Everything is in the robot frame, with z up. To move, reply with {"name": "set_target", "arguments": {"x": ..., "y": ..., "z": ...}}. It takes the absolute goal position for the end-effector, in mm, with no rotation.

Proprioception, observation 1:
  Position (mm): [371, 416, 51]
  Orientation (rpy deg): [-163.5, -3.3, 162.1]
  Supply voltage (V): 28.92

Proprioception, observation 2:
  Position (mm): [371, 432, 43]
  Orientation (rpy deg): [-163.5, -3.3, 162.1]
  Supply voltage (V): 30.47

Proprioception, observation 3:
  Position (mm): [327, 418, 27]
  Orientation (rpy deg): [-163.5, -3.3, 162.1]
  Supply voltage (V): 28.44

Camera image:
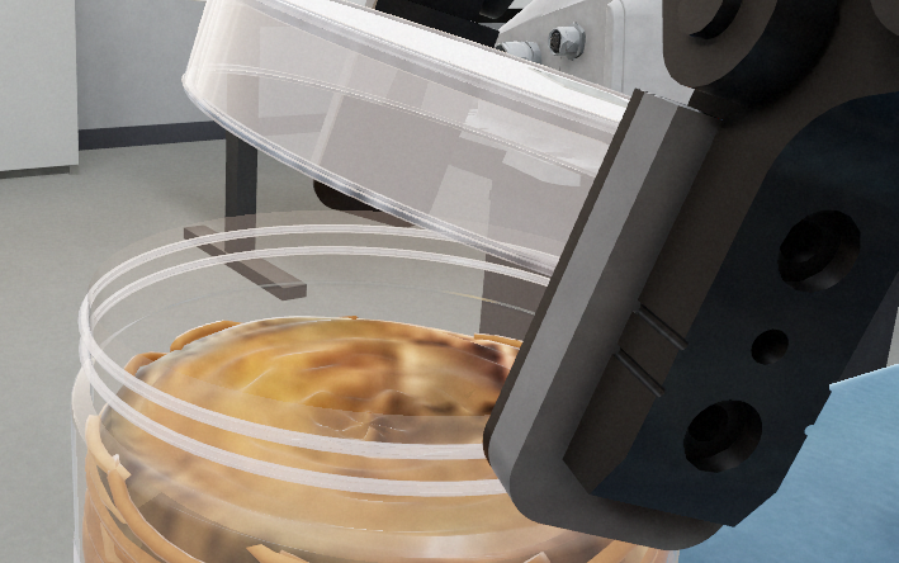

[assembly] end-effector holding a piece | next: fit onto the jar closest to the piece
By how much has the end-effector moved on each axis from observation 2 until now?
[-44, -14, -16]
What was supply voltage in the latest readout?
28.44 V
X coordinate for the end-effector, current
327 mm
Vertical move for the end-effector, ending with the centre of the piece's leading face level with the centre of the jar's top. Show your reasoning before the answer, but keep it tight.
Now at [327, 418, 27]
Move by [0, 0, -18]
x: 327 + 0 = 327
y: 418 + 0 = 418
z: 27 - 18 = 9
=> {"name": "set_target", "arguments": {"x": 327, "y": 418, "z": 9}}
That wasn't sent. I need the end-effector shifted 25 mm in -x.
{"name": "set_target", "arguments": {"x": 302, "y": 418, "z": 27}}
